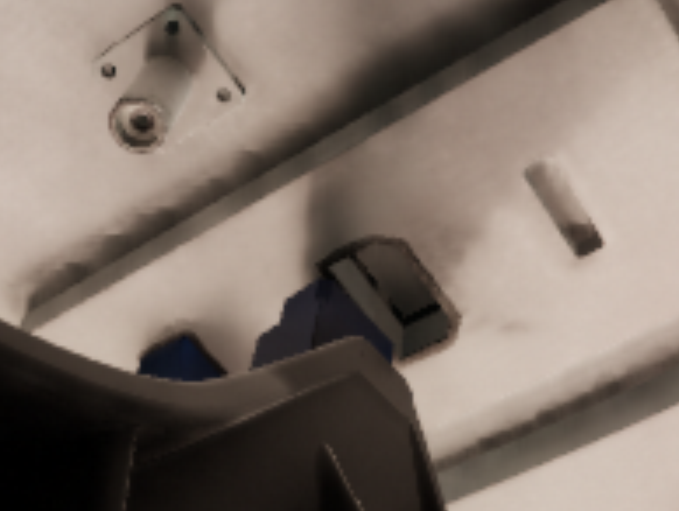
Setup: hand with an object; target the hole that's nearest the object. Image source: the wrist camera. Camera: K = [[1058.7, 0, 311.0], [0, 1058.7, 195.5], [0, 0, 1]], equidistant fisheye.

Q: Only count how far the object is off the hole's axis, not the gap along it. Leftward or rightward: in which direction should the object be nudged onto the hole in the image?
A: Rightward
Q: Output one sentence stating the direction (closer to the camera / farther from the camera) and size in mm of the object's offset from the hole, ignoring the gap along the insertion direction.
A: The object is 3.0 mm farther from the camera.
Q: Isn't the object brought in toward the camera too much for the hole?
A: No
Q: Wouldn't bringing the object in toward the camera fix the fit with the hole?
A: Yes
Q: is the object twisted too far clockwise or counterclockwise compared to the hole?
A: counterclockwise
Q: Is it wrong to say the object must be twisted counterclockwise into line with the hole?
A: Yes
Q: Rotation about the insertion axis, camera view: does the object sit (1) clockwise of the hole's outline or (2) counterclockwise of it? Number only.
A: 2
